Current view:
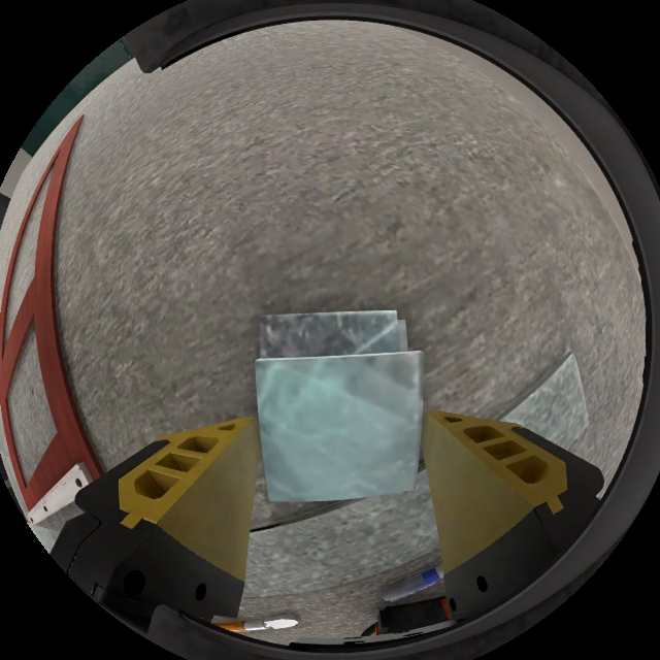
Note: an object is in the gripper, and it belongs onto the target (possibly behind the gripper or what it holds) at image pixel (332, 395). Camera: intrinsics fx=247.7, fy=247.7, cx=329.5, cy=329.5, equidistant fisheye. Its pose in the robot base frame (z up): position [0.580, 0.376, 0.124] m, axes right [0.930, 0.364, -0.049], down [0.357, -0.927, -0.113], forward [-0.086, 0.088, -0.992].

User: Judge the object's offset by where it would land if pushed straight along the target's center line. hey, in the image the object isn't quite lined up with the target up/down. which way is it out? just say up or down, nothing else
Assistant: down
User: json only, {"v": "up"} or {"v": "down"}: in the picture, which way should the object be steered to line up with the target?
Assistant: {"v": "up"}
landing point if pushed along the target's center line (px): (340, 428)
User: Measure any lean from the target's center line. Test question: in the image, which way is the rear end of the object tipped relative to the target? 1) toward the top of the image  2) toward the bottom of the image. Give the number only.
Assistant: 2
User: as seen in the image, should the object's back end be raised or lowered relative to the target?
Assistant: it should be raised.
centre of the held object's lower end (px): (340, 433)
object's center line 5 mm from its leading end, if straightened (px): (340, 437)
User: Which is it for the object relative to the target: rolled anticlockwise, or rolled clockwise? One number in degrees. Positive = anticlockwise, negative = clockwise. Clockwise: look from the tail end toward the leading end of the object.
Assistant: 0
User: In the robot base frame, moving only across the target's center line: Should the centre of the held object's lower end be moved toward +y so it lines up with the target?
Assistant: yes
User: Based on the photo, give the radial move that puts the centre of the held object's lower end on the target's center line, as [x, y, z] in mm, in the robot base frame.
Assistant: [-8.9, 12.7, 0.0]
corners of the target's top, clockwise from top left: (259, 314), (401, 308), (405, 467), (266, 469)
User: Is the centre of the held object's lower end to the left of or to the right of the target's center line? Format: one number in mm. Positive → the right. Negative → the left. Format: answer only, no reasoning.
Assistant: 3.6
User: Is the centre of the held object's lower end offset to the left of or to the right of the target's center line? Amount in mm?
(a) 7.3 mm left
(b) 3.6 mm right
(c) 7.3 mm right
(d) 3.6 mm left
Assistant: b
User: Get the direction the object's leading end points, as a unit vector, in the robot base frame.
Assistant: [-0.07, 0.10, -0.99]
